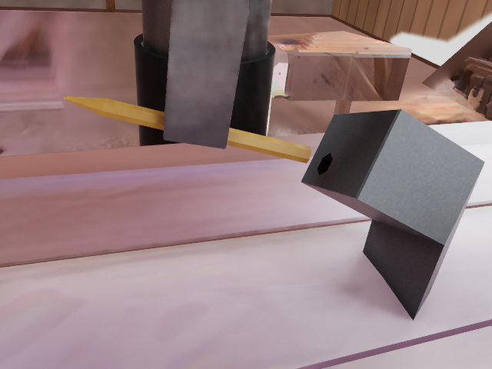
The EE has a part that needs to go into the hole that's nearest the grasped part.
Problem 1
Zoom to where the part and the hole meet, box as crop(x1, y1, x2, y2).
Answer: crop(240, 100, 360, 220)
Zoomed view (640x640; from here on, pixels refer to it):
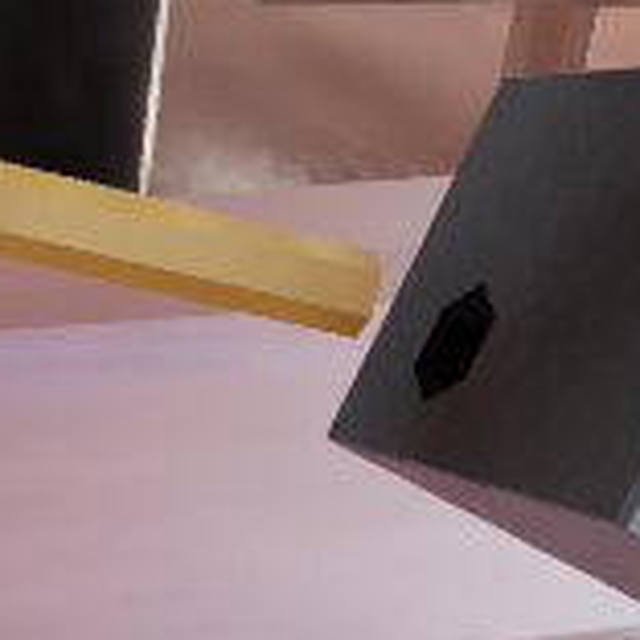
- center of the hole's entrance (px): [453, 342]
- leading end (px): [366, 294]
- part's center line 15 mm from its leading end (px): [163, 247]
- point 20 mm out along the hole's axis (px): [220, 215]
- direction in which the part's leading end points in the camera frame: [0.97, 0.21, 0.14]
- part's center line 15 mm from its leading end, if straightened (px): [189, 198]
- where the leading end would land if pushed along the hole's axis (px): [451, 341]
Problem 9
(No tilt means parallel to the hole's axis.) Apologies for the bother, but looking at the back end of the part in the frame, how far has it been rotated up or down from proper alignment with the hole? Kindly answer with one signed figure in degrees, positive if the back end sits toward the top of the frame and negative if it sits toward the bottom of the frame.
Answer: -15°
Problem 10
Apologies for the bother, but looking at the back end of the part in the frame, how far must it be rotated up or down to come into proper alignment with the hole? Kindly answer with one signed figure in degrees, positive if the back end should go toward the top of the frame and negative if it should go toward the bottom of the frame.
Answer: +15°
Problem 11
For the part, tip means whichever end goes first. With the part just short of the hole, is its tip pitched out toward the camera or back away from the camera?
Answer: Out toward the camera
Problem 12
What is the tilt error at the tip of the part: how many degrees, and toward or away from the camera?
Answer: 6° toward the camera
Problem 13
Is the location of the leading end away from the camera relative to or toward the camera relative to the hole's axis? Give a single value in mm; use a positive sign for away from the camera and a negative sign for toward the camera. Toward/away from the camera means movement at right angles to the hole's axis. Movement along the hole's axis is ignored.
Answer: 0.5
